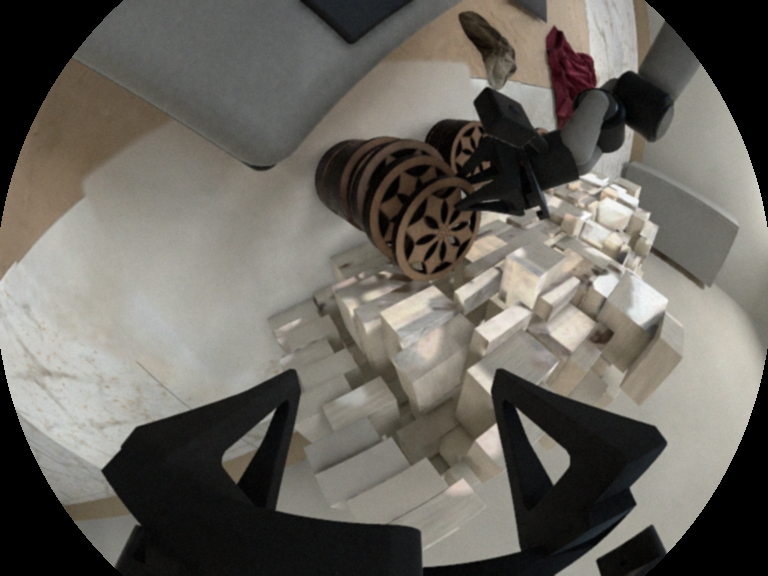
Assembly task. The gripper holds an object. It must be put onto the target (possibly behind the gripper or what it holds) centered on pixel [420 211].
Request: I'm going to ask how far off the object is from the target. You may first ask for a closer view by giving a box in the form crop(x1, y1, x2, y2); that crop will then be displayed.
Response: crop(320, 110, 570, 360)
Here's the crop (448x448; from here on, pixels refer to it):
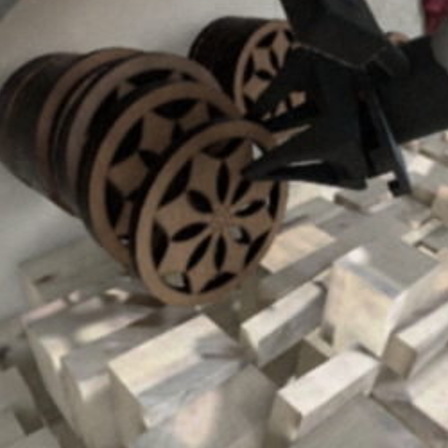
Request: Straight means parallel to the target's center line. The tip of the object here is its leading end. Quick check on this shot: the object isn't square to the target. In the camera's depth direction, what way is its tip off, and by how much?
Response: Toward the camera, 2°
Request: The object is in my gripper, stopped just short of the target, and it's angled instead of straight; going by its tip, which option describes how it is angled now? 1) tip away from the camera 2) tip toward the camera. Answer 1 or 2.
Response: 2
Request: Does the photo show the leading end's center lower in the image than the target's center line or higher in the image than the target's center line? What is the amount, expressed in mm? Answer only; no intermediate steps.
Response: 8.6 mm lower
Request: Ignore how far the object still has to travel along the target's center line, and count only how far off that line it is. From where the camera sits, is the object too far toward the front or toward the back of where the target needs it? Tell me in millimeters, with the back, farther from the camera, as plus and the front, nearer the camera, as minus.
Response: +22.8 mm
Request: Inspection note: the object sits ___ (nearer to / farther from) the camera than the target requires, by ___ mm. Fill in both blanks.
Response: Farther from, 22.8 mm
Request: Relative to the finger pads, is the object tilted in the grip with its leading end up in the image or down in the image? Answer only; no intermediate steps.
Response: up
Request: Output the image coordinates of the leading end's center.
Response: (212, 214)
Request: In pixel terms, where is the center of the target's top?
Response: (179, 181)
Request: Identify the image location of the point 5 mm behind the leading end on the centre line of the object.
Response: (217, 216)
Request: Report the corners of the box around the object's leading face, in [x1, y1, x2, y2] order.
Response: [128, 117, 279, 300]
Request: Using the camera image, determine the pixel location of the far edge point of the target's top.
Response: (236, 214)
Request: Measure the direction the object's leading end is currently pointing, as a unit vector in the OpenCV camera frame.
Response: [-0.51, -0.53, 0.68]
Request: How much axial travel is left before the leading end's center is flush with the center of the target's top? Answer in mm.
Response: 19.3 mm
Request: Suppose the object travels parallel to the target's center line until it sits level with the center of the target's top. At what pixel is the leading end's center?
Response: (194, 203)
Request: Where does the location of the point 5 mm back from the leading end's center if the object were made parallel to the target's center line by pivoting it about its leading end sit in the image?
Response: (216, 216)
